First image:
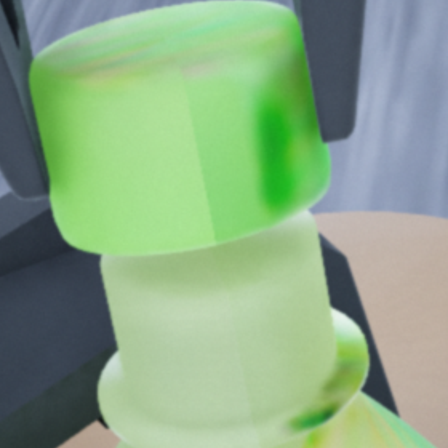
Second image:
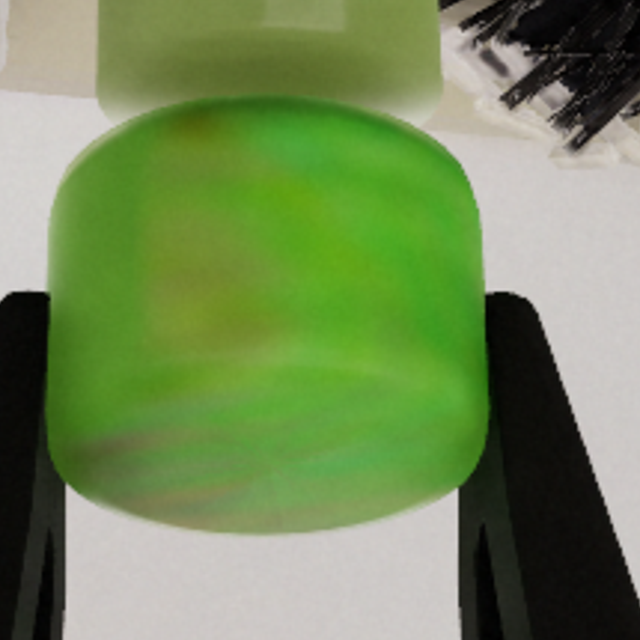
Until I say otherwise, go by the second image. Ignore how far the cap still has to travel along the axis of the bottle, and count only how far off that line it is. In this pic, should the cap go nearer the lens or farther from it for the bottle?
Nearer
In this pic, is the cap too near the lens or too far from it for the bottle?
Too far
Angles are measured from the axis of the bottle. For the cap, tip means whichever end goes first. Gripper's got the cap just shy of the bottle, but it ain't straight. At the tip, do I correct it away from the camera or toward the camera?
Toward
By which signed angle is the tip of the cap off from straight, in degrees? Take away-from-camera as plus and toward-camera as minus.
+10°
